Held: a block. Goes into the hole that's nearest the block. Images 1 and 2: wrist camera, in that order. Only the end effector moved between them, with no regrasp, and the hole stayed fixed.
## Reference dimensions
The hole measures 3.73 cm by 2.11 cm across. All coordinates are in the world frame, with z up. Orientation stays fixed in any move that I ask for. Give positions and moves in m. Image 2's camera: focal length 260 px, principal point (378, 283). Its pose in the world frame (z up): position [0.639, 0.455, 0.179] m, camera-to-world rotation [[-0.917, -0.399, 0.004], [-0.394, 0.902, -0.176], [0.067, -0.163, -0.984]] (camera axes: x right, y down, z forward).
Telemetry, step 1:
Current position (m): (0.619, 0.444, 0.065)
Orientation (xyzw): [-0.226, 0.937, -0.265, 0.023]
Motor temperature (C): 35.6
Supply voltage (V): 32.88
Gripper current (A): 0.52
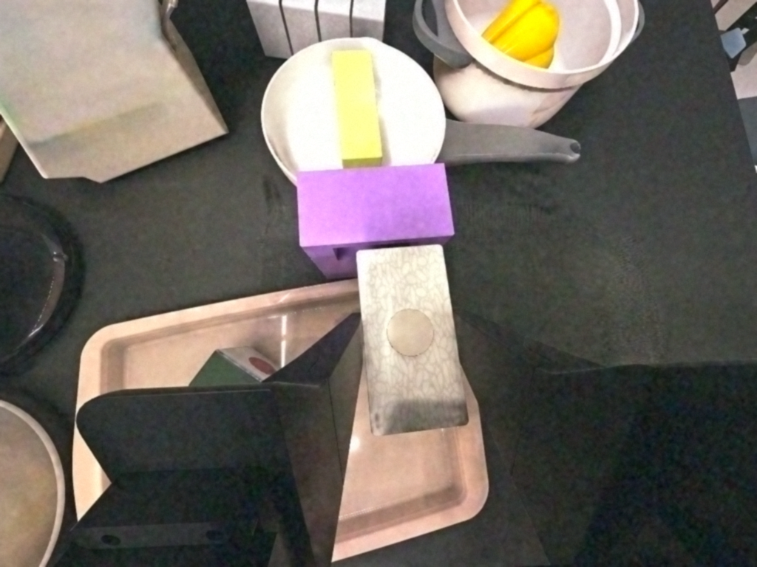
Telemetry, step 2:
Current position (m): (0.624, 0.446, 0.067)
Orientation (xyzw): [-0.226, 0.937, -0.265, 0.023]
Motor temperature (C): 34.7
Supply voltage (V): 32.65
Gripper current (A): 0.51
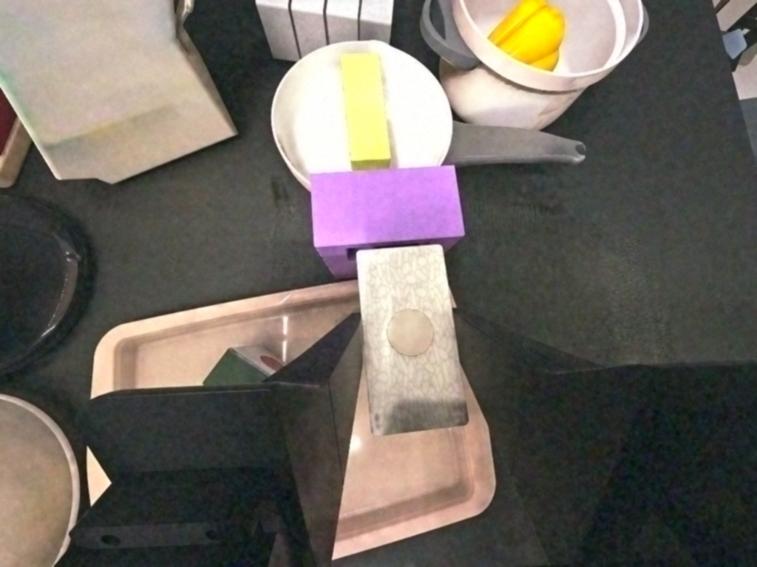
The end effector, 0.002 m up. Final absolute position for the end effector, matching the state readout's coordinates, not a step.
(0.624, 0.446, 0.069)
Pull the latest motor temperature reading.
34.7 C
